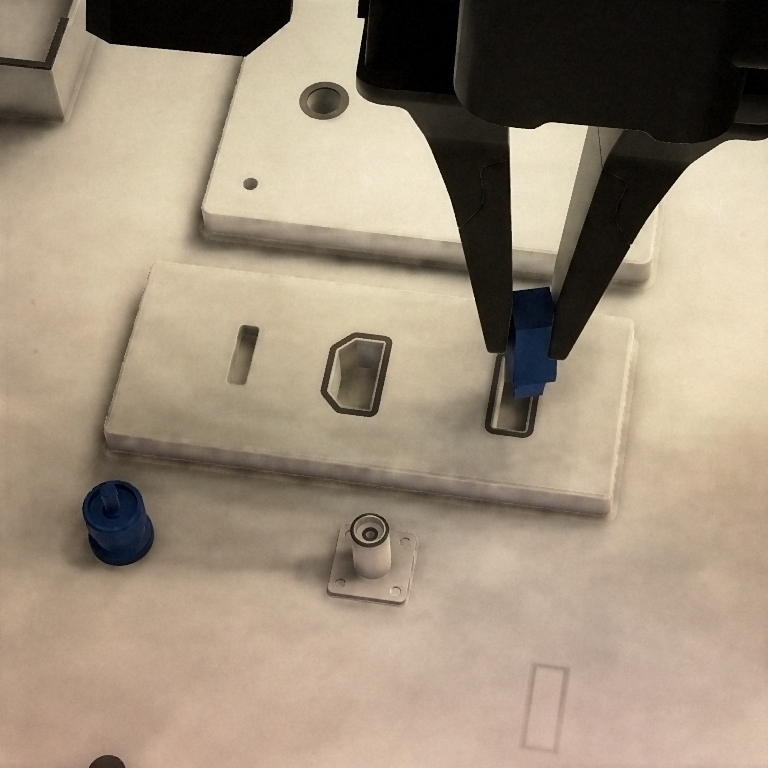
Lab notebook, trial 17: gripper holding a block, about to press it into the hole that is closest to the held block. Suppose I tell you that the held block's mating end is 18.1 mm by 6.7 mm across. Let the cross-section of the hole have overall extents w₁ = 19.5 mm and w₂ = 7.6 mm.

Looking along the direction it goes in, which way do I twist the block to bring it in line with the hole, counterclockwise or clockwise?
Twist it 19° clockwise.
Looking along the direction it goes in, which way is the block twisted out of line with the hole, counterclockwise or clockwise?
It's twisted 19° counterclockwise out of line.
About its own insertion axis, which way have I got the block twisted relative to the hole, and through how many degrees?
Counterclockwise, through 19 degrees.
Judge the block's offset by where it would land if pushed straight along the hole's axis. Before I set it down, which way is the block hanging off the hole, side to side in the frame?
Right
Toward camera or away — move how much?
2.3 mm toward the camera.
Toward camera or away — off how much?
2.3 mm away from the camera.
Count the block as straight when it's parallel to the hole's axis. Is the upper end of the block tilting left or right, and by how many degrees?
Right, 5 degrees
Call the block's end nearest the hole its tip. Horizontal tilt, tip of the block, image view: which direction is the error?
Left
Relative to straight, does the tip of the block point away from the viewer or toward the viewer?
away
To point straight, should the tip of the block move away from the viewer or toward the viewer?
toward
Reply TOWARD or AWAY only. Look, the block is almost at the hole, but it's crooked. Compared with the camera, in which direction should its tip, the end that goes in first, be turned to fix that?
TOWARD
